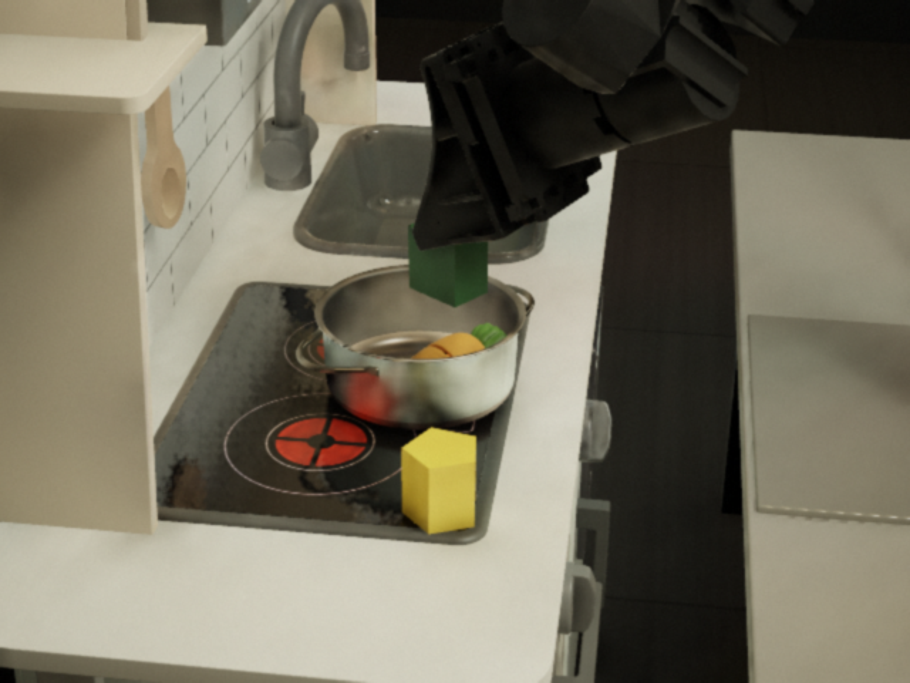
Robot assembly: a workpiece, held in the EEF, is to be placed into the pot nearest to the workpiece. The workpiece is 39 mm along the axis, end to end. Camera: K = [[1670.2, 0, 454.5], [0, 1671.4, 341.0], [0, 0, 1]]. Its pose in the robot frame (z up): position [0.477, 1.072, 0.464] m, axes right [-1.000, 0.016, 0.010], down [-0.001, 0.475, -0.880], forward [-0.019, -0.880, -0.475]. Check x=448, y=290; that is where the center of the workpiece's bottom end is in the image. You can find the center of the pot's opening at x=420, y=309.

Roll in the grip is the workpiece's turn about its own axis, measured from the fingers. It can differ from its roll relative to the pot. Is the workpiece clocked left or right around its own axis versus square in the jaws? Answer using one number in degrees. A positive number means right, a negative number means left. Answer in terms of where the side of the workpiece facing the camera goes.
-11
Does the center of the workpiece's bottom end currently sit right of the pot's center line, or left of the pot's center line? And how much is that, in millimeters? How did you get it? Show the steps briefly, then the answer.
Lower end at x=448, y=290, pot at x=420, y=309
Gap along the axis ≈ 16.5 mm
Pushed straight in, it lands at x=448, y=315
Its miss has a component of 27.5 px right
Scale that way ≈ 1.73 px/mm
Offset = 27.5 / 1.73 = 15.9 mm
Final answer: Right, 15.9 mm
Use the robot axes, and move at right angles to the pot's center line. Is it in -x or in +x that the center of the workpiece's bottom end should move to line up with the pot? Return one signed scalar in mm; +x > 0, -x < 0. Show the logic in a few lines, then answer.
Move right ≈ -15.9 mm, along [-1.00, 0.01, 0.00]
Move away from the camera ≈ 7.4 mm, along [-0.01, -1.00, 0.00]
x: -15.9 × -1.0 + 7.4 × -0.01 = 15.8 mm
Final answer: 15.8
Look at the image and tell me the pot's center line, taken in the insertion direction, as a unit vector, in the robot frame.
[0.00, 0.00, -1.00]
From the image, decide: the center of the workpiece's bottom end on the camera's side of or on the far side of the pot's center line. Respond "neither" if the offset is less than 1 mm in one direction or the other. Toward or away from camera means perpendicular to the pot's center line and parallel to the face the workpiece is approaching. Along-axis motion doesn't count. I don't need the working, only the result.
Camera's side
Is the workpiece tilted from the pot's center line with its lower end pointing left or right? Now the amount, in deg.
Right, 1°
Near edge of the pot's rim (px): x=419, y=358
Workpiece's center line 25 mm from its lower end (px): x=448, y=250
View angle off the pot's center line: 63°
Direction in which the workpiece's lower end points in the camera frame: [0.01, 0.88, 0.47]
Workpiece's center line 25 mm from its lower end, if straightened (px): x=448, y=250
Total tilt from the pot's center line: 1°
